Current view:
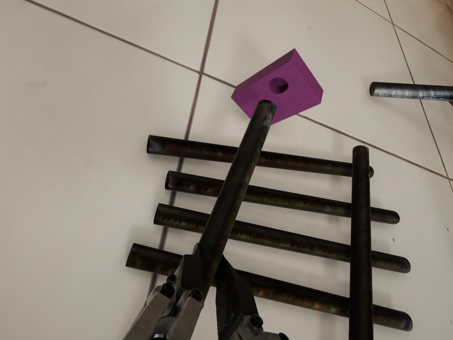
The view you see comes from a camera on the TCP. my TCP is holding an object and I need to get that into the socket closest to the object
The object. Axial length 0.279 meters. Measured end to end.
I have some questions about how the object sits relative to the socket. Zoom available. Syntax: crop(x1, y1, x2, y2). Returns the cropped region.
crop(200, 70, 320, 190)
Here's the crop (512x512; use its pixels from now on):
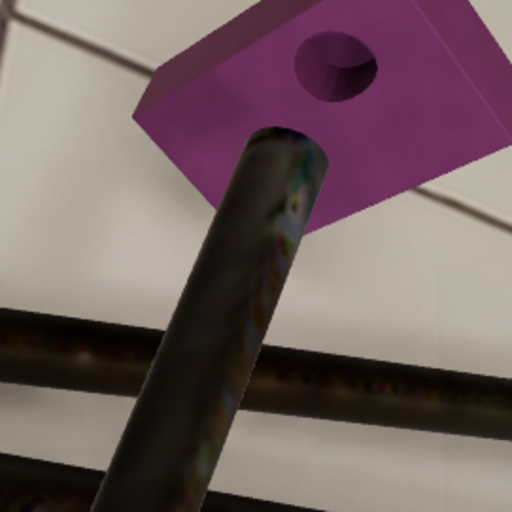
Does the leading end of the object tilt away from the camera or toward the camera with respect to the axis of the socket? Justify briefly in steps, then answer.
If it were straight, the object would be seen about 41° from end-on
It's seen about 49° from end-on
Its rear end leans 49 - 41 = 8° away from the camera, so its leading end points toward the camera
Answer: toward
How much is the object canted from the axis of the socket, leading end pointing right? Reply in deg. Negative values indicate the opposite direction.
+1
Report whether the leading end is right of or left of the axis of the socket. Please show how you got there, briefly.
Leading end at (286, 158), socket at (335, 68)
Gap along the axis ≈ 34.7 mm
Pushed straight in, it lands at (323, 62)
Its miss has a component of 13.1 px left
Scale that way ≈ 4.4 px/mm
Offset = 13.1 / 4.4 = 3.0 mm
Answer: left
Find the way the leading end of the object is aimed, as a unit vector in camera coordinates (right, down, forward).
[0.36, -0.83, 0.43]
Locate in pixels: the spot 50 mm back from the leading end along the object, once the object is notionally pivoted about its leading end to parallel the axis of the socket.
(220, 329)
